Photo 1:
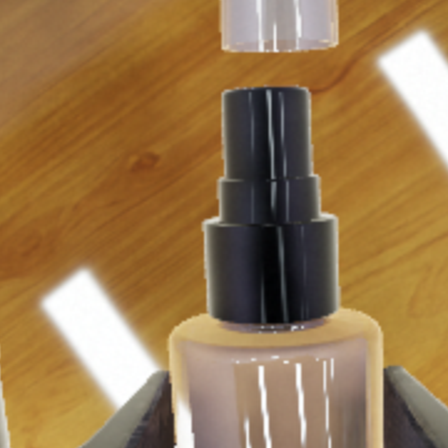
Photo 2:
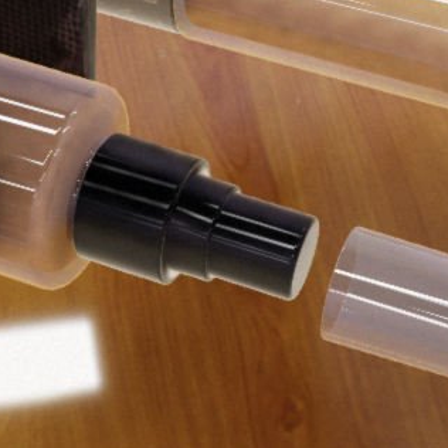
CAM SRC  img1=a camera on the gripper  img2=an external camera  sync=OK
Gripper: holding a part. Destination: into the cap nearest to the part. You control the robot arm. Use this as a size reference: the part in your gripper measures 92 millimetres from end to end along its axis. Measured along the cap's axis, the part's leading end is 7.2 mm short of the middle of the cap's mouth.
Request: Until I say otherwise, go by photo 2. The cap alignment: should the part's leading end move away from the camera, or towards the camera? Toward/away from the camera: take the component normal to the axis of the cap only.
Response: Towards
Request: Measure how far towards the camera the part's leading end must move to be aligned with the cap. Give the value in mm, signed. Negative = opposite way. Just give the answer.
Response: 2
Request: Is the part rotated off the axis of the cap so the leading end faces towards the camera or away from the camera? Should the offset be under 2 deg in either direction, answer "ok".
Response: ok
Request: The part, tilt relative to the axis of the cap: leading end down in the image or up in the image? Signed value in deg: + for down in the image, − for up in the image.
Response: 1
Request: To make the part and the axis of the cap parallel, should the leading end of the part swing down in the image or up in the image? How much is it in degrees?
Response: 1 deg up
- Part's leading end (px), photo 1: (265, 89)
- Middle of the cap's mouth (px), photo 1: (280, 46)
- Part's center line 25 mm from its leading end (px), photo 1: (270, 237)
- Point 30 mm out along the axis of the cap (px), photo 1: (286, 224)
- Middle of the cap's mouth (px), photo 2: (340, 282)
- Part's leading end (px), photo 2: (305, 259)
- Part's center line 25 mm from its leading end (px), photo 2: (167, 216)
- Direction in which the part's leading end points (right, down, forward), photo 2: [0.93, 0.30, -0.21]
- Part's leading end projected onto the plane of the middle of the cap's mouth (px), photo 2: (346, 271)
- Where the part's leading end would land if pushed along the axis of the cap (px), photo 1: (263, 47)
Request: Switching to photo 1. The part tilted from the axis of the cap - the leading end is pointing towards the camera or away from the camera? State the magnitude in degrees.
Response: 1 deg away
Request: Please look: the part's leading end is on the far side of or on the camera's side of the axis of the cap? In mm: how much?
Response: 0 mm
